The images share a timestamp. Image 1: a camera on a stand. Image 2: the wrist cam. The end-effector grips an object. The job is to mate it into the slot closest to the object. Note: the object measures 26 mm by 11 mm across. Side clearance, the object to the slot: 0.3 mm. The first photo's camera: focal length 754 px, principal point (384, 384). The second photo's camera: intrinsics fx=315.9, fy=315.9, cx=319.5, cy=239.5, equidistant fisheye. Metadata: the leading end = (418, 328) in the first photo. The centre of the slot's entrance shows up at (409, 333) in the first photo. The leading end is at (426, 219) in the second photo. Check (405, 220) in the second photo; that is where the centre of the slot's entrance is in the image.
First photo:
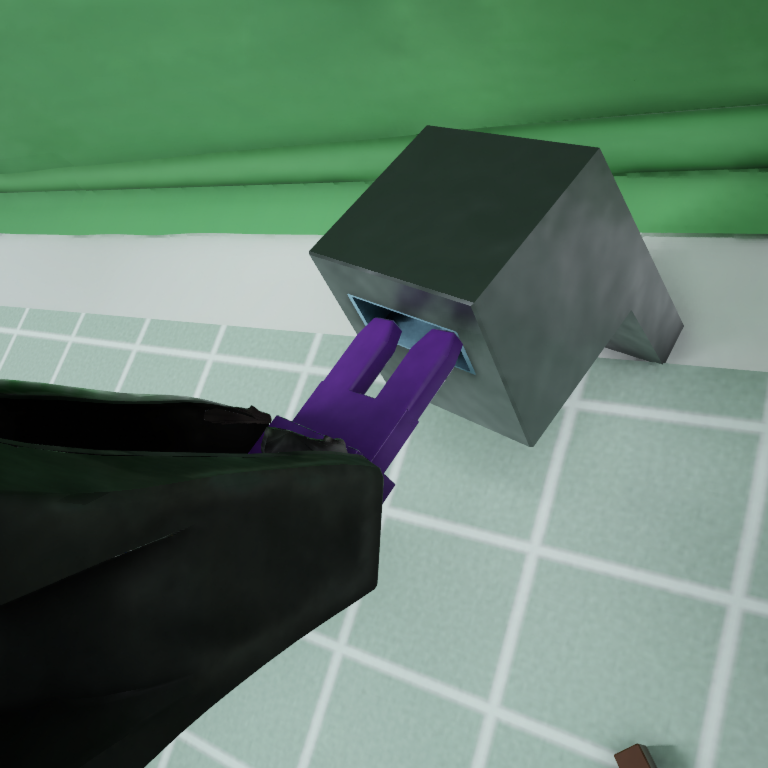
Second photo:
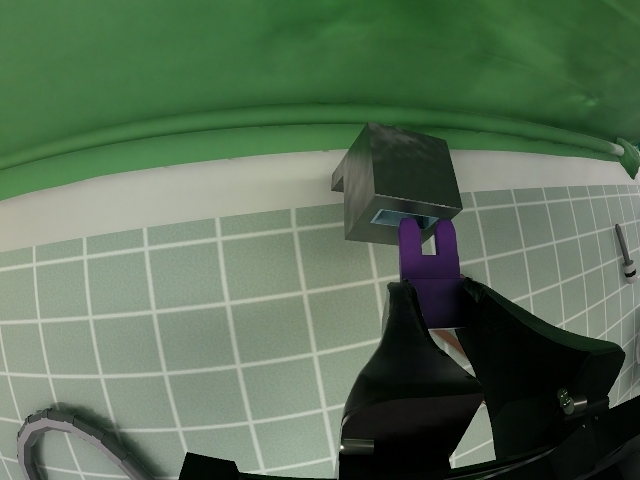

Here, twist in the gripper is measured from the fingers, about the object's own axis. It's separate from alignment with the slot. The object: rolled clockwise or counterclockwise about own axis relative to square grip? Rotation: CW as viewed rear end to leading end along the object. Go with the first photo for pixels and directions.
counterclockwise
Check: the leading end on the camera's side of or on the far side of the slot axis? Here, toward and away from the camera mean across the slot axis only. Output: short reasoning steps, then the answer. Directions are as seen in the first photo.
The first photo: leading end at (418, 328), slot at (409, 333)
The second photo: leading end at (426, 219), slot at (405, 220)
Let g be the gap along the axis, d the offset away from the first photo's camera, and s the offset to the right in the first photo
s ≈ 0.7 mm
In the first photo it looks -1.6 mm out along the axis: 0.92 g + 0.38 d = -1.6
In the second photo it looks 9.4 mm across the axis (right is positive): -0.95 d + 0.32 s = 9.4
Solving: g = 2.3 mm, d = -9.7 mm
=> camera's side
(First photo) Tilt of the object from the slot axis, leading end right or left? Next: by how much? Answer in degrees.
left, 4°
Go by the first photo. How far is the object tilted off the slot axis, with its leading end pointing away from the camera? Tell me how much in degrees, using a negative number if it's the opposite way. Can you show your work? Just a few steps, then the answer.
If it were straight, the object would be seen about 67° from end-on
It's seen about 71° from end-on
Its rear end leans 71 - 67 = 4° away from the camera, so its leading end points towards the camera
=> -4
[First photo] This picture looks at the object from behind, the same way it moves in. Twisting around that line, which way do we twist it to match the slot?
Clockwise.
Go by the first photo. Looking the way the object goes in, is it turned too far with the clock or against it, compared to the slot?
Against it
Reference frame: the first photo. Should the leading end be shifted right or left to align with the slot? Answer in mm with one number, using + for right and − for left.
-0.7
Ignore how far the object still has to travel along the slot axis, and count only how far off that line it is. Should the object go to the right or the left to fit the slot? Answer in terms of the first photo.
It should go to the left.
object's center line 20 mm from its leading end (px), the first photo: (356, 415)
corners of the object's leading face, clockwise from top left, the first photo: (373, 314), (456, 330), (468, 344), (384, 327)
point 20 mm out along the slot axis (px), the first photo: (346, 408)
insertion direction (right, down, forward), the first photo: [0.60, -0.73, 0.31]
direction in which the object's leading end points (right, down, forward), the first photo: [0.56, -0.79, 0.25]
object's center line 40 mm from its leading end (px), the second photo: (432, 312)
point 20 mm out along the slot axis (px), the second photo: (409, 262)
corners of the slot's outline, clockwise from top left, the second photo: (382, 210), (436, 218), (424, 229), (372, 222)
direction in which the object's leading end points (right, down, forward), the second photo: [0.03, -0.94, 0.33]
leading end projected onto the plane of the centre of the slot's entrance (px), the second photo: (425, 215)
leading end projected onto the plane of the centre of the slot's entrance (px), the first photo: (425, 319)
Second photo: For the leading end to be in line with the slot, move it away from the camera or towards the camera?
away
